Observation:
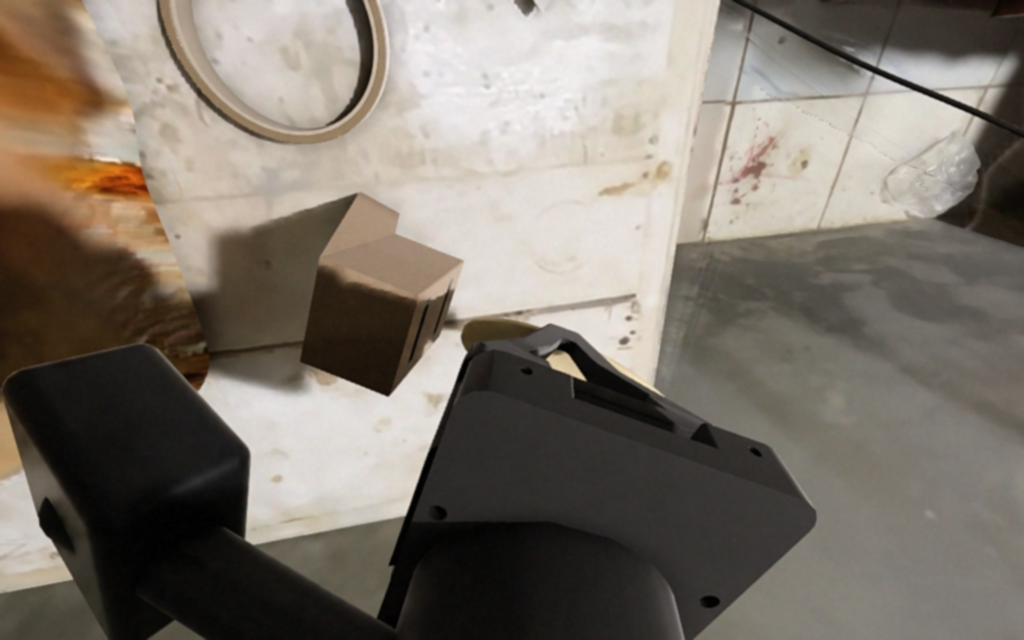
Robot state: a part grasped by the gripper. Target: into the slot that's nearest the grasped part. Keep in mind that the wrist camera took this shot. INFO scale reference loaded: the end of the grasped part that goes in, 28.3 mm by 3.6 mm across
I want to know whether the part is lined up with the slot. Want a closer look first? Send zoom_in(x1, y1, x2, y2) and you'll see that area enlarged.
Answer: zoom_in(340, 230, 520, 410)
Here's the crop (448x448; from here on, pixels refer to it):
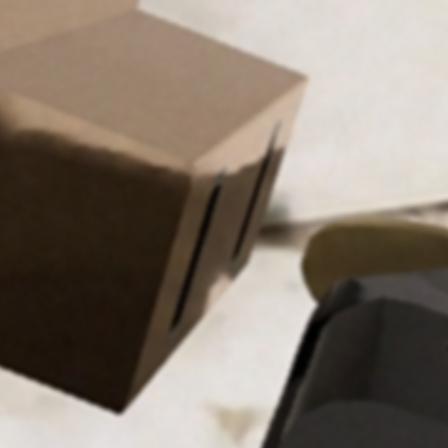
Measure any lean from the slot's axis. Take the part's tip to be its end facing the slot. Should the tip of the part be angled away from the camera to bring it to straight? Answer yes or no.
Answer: no
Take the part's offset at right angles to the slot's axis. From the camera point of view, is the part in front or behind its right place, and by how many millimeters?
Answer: In front, 5.6 mm
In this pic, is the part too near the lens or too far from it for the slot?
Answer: Too near
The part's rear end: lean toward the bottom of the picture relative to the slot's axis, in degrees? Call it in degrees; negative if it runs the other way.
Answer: +2.6
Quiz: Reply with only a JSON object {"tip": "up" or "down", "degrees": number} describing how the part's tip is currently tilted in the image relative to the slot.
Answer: {"tip": "up", "degrees": 2.6}
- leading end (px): (306,249)
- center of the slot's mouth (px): (195,259)
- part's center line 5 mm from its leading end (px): (332,260)
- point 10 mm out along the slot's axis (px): (246,279)
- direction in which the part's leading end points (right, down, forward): [-0.91, -0.41, 0.05]
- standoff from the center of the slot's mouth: 1.84 cm
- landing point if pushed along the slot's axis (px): (208,210)
